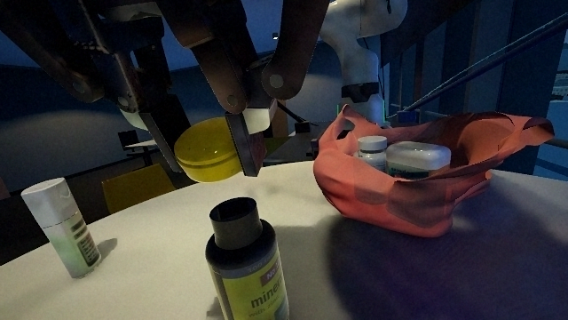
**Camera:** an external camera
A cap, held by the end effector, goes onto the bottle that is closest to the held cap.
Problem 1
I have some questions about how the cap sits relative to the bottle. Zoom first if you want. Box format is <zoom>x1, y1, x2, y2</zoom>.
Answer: <zoom>120, 110, 320, 310</zoom>
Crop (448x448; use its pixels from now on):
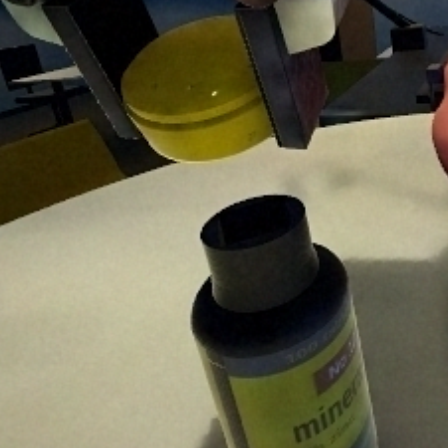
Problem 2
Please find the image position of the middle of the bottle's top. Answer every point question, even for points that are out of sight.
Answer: (253, 219)
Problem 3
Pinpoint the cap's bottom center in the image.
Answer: (223, 103)
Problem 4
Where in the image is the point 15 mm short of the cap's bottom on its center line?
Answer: (203, 56)
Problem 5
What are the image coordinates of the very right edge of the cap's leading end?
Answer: (297, 79)
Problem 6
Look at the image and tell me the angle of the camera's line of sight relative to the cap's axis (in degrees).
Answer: 53°
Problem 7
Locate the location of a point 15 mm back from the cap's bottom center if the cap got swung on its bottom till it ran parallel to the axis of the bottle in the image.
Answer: (210, 46)
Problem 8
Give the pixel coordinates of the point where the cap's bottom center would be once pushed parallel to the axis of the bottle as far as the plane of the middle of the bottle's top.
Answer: (254, 235)
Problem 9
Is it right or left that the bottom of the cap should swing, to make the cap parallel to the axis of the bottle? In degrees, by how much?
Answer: left, 8°
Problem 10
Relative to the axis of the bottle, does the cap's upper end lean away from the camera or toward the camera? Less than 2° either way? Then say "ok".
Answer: toward
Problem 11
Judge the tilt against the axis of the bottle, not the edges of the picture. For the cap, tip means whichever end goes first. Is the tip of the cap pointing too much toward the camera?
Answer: No
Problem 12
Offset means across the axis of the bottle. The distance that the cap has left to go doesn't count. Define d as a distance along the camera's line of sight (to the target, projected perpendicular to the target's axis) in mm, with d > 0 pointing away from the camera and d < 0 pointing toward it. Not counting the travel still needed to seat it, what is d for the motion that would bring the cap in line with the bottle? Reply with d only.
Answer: 9.6
